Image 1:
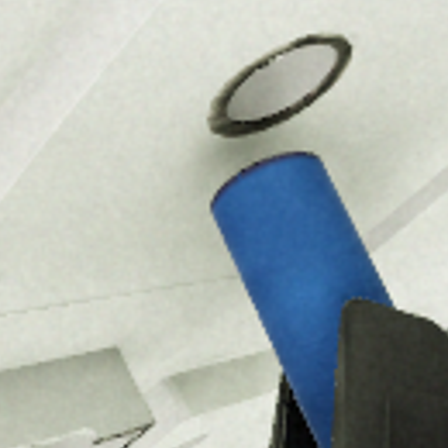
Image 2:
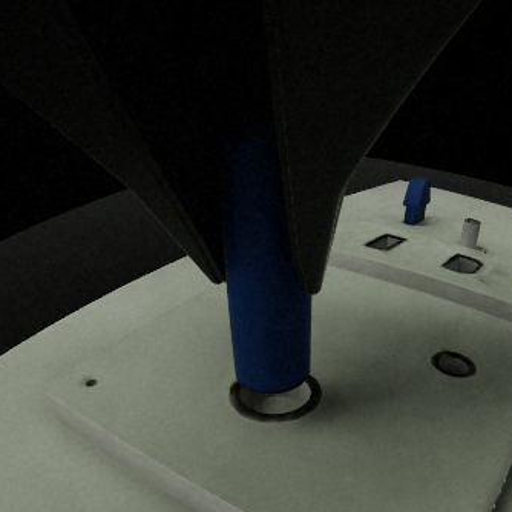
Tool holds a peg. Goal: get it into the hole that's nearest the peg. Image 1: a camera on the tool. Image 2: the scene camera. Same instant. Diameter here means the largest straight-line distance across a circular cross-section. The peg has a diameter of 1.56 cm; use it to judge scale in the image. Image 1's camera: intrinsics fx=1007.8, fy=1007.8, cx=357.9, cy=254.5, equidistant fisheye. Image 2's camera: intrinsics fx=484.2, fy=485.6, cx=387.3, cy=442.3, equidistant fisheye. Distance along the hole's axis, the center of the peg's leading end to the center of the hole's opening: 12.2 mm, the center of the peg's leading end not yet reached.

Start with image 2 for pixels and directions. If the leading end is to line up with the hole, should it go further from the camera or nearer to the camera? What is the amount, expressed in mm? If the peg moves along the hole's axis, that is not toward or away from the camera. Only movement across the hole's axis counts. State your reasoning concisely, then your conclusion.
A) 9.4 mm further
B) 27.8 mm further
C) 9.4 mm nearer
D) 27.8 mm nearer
Image 2: leading end at [272, 370], hole at [275, 391]
Image 1: leading end at [265, 183], hole at [283, 86]
Let g be the gap along the axis, d the offset away from image 2's camera, and s the offset to the right in image 2
s ≈ -0.4 mm
In image 2 it looks 4.2 mm out along the axis: 0.81 g + 0.59 d = 4.2
In image 1 it looks -8.5 mm across the axis (right is positive): 0.92 d - 0.39 s = -8.5
Solving: g = 12.0 mm, d = -9.4 mm
Answer: A
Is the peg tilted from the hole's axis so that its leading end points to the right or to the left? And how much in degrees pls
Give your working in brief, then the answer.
Leading end at [272, 370]
30 mm back along its center line: [268, 236]
If it were straight, that would be at [272, 230]
The difference has a component of 3.6 px to the left
At about 5.74 px/mm, that's 3.6 / 5.74 = 0.6 mm
Its back end leans asin(0.6 / 30) = 1° that way, so its leading end points to the right
Answer: 1° right
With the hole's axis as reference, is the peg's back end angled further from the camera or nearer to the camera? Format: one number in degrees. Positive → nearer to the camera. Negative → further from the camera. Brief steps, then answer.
If it were straight, the peg would be seen about 56° from end-on
It's seen about 51° from end-on
Its back end leans 56 - 51 = 5° nearer to the camera, so its leading end points further from the camera
Answer: 5
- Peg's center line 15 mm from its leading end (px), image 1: [313, 285]
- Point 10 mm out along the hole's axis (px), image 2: [274, 355]
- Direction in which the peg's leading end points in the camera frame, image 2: [-0.12, 0.67, 0.73]
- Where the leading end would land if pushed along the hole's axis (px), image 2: [274, 416]
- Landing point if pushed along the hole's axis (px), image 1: [221, 109]
